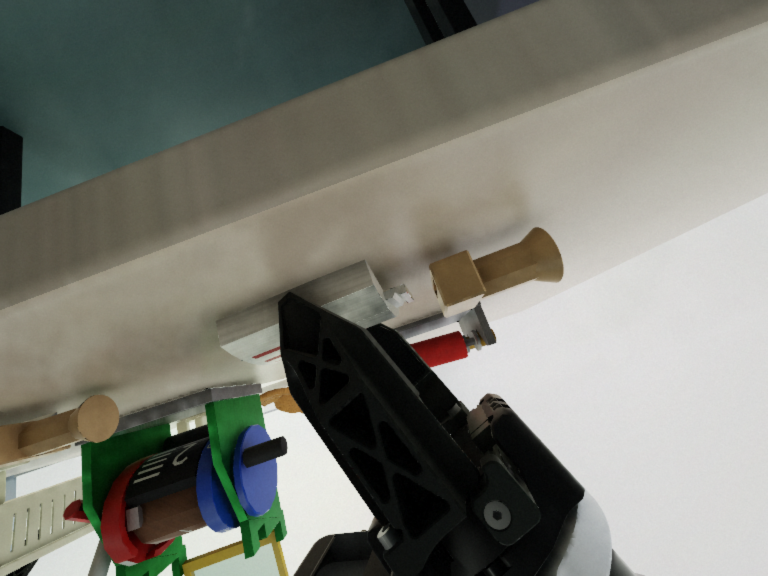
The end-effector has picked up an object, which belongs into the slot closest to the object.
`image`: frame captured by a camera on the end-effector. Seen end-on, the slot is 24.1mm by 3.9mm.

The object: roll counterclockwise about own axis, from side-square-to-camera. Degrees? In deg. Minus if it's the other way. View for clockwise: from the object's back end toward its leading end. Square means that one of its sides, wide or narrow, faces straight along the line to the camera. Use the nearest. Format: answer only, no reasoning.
12
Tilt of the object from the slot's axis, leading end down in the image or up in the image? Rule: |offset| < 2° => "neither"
neither
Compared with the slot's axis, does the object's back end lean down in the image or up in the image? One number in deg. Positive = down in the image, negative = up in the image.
1
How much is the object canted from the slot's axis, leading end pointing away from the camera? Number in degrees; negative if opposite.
-1
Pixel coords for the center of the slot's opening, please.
[435, 288]
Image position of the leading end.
[409, 292]
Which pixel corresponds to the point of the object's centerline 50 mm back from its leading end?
[301, 335]
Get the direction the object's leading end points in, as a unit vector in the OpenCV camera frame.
[0.92, -0.37, -0.13]
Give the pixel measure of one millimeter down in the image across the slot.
2.5
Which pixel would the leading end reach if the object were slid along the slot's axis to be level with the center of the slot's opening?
[433, 284]
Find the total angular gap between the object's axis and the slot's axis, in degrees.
2°
